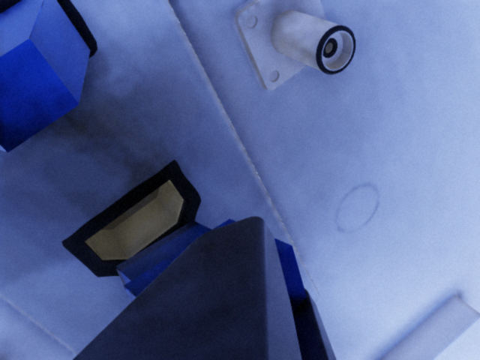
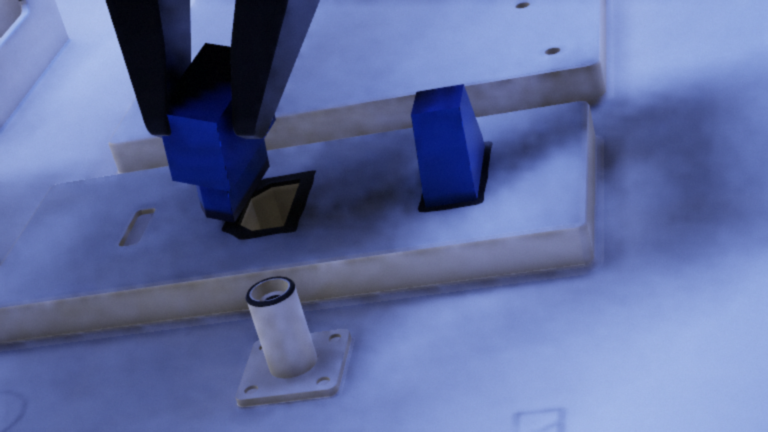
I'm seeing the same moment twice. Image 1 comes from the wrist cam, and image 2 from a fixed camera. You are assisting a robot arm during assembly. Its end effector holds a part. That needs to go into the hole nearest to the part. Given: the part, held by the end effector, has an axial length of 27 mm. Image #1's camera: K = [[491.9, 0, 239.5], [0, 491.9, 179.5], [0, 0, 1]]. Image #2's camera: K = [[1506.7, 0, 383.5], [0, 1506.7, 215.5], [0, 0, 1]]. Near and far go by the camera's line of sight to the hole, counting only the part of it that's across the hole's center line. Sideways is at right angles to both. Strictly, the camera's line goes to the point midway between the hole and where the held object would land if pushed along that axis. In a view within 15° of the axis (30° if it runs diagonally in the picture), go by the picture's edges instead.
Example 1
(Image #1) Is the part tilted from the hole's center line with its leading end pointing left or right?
Left
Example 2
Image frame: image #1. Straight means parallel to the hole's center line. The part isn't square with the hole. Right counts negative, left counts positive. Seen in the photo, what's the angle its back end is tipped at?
-12°
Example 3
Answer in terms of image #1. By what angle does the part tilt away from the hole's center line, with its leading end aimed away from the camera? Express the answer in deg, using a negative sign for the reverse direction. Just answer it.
+11
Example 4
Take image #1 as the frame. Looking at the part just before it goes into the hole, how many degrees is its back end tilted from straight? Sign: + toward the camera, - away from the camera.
+11°
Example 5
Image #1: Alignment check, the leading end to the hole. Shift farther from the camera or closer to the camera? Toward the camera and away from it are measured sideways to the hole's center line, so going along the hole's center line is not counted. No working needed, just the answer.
Closer
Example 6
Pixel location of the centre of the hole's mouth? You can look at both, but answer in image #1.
x=139, y=227
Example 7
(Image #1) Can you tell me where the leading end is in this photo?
x=163, y=260
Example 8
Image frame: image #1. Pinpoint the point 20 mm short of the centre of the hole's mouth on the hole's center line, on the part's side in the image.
x=183, y=294
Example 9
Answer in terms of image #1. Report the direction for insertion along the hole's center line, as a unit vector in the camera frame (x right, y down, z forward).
[-0.49, -0.44, 0.76]
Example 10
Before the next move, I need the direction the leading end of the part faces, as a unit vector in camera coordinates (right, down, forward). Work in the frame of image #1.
[-0.58, -0.18, 0.79]
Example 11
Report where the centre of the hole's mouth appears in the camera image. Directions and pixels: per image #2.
x=269, y=204
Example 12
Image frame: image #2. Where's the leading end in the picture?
x=233, y=190
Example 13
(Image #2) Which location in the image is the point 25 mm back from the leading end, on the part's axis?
x=212, y=88
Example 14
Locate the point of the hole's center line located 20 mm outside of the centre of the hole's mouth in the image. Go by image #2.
x=241, y=113
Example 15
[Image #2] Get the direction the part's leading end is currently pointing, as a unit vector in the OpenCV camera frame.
[0.09, 0.73, 0.68]
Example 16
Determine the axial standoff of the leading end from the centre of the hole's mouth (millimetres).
4.0 mm
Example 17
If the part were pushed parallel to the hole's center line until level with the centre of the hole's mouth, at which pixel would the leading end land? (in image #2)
x=239, y=208
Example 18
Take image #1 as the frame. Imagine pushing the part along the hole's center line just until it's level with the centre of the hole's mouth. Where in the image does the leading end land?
x=155, y=248
